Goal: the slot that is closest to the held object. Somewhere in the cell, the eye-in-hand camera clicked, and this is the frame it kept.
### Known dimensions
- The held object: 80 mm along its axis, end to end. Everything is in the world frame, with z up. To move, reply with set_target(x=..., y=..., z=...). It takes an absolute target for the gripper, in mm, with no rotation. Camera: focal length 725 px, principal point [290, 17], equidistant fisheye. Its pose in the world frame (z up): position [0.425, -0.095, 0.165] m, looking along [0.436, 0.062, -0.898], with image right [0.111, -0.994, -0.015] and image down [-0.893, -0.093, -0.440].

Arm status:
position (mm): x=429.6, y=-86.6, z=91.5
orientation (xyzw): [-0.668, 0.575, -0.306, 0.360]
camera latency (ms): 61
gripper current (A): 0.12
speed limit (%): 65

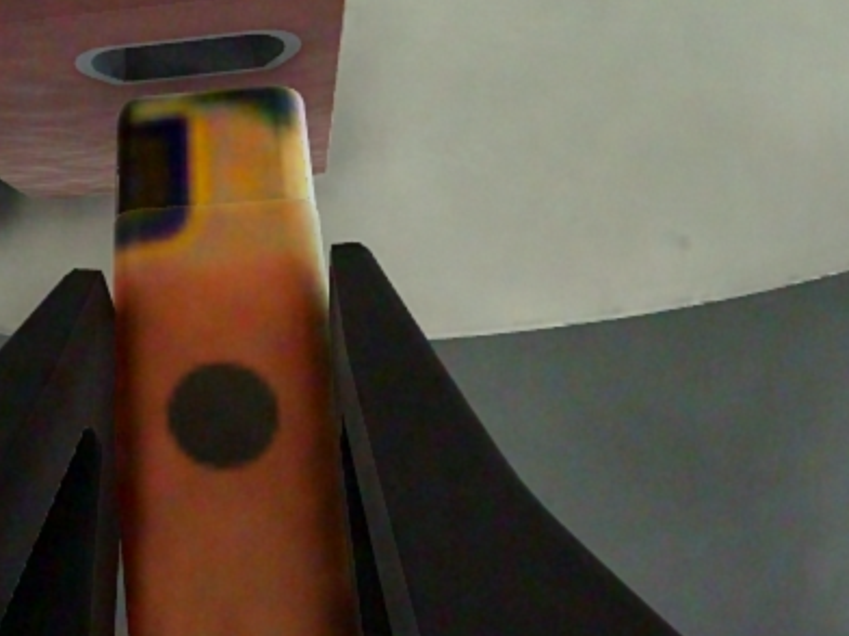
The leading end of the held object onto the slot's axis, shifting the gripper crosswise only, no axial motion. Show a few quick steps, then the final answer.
Now at x=429.6, y=-86.6, z=91.5
Move by x=-0.4, y=1.9, z=2.6
x: 429.6 - 0.4 = 429.2
y: -86.6 + 1.9 = -84.7
z: 91.5 + 2.6 = 94.1
So: set_target(x=429.2, y=-84.7, z=94.1)
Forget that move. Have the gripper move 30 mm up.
set_target(x=429.6, y=-86.6, z=121.5)
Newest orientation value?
[-0.668, 0.575, -0.306, 0.360]
